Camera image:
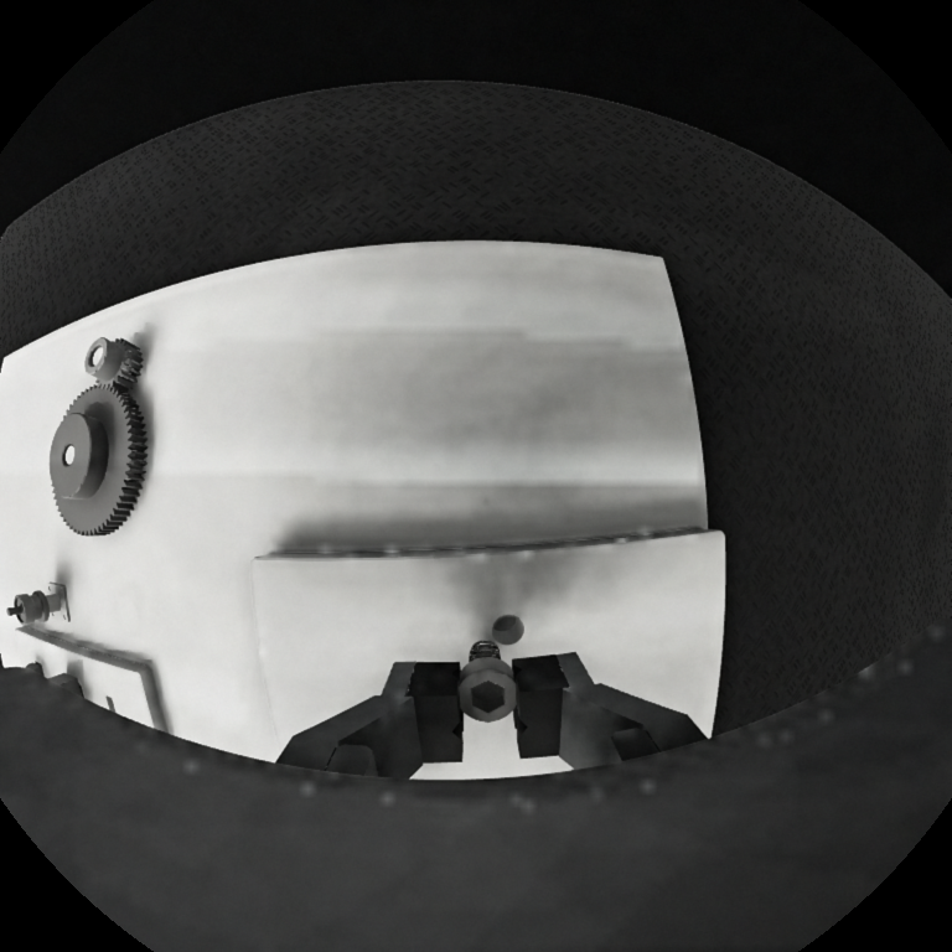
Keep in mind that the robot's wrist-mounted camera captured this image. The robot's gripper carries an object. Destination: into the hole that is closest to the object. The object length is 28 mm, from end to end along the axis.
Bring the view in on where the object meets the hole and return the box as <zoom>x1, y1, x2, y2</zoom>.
<zoom>430, 590, 580, 740</zoom>
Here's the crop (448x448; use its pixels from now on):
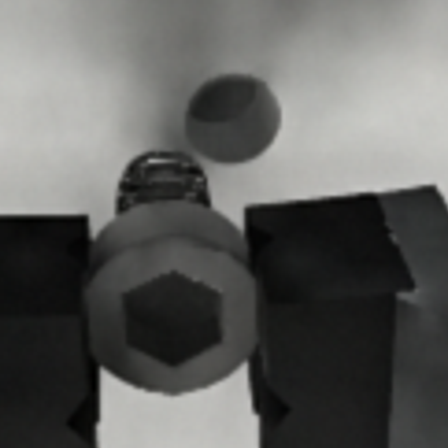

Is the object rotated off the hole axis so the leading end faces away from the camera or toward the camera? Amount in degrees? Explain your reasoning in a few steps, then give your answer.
Leading end at [162, 189]
20 mm back along its center line: [169, 273]
If it were straight, that would be at [183, 275]
The difference has a component of 6.1 px toward the camera
At about 11.61 px/mm, that's 6.1 / 11.61 = 0.5 mm
Its back end leans asin(0.5 / 20) = 1° that way, so its leading end points away from the camera
Final answer: Away, 1°

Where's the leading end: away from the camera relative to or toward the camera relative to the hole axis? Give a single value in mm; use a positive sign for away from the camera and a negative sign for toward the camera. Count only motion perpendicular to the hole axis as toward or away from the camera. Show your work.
Leading end at [162, 189], hole at [233, 119]
Gap along the axis ≈ 4.3 mm
Pushed straight in, it lands at [158, 174]
Its miss has a component of 26.7 px away from the camera
Scale that way ≈ 9.73 px/mm
Offset = 26.7 / 9.73 = 2.7 mm
Final answer: 2.7

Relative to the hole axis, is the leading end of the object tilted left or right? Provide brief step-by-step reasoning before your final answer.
Leading end at [162, 189]
20 mm back along its center line: [169, 273]
If it were straight, that would be at [183, 275]
The difference has a component of 13.2 px left
At about 13.24 px/mm, that's 13.2 / 13.24 = 1.0 mm
Its back end leans asin(1.0 / 20) = 3° that way, so its leading end points right
Final answer: Right
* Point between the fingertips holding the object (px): [169, 276]
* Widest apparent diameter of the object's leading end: 92 px
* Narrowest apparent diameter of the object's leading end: 83 px
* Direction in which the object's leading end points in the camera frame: [-0.01, 0.11, 0.99]
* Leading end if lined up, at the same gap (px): [240, 132]
